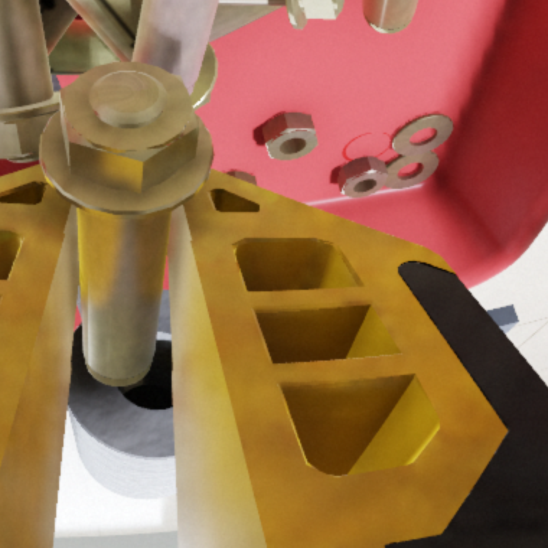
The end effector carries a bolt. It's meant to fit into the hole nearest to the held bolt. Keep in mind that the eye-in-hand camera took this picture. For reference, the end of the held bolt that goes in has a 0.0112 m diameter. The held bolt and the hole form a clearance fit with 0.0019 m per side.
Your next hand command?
Swing the bolt's tail end 8° towards the camera, pivoting on its leading end. Shift the bolt 6.5 mm right and 2.0 mm away from the camera. Then slide it straight in.
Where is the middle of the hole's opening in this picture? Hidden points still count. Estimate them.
(156, 370)
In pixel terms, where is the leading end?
(118, 358)
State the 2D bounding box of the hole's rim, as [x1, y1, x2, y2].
[113, 331, 199, 409]
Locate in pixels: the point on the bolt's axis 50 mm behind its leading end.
(126, 158)
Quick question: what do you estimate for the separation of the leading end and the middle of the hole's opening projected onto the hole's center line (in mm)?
10.9 mm
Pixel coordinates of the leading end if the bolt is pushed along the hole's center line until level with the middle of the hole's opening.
(118, 377)
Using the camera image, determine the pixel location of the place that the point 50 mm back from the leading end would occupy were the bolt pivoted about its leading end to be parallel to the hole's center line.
(120, 206)
